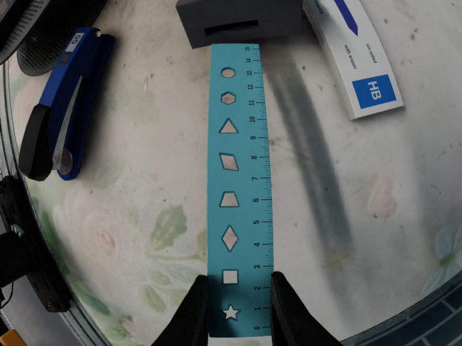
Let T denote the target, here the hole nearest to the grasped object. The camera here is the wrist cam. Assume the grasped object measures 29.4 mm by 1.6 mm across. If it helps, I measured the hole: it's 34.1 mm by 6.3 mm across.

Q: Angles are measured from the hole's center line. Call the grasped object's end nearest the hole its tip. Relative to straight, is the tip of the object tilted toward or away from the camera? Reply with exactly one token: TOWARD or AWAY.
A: TOWARD

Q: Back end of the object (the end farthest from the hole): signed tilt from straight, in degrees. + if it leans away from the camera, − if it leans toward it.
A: 10°

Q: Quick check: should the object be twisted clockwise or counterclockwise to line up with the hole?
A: counterclockwise

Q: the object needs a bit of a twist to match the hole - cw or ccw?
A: ccw

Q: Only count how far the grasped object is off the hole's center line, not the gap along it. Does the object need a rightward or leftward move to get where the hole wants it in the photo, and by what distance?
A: Leftward, 1.7 mm

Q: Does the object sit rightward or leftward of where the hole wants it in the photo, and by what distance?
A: Rightward, 1.7 mm

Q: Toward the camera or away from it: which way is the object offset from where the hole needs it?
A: Away

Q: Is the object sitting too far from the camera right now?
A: Yes
